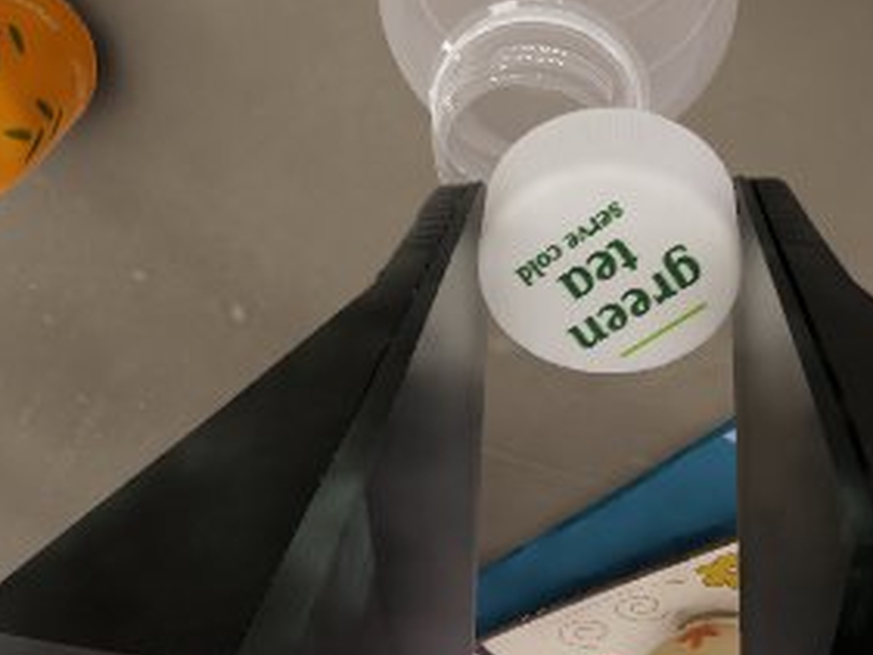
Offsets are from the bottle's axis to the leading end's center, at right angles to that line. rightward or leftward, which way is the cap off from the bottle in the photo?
rightward
